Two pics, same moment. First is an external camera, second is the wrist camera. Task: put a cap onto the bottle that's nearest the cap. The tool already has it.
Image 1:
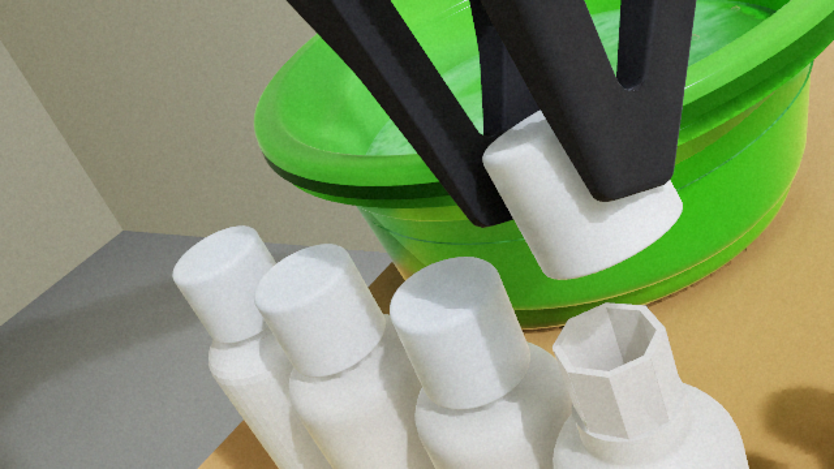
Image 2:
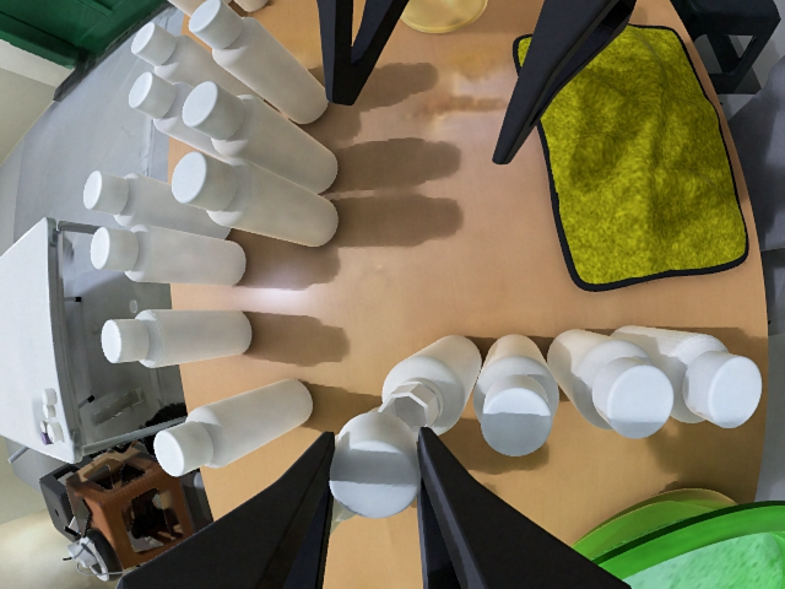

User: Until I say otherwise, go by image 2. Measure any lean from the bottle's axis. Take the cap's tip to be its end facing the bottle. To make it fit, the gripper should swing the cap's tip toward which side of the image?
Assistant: Right
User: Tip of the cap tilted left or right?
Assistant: Left
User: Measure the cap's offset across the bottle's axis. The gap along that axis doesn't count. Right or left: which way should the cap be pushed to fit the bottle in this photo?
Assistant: It should be pushed to the right.
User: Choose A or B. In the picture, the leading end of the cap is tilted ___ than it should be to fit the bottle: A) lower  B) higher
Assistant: B
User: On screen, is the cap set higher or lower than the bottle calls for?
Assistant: lower
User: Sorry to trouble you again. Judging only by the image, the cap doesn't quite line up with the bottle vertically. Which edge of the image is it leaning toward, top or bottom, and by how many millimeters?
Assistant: Bottom, 4.5 mm
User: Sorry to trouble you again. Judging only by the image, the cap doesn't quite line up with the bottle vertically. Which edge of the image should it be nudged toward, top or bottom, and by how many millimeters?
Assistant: Top, 4.5 mm
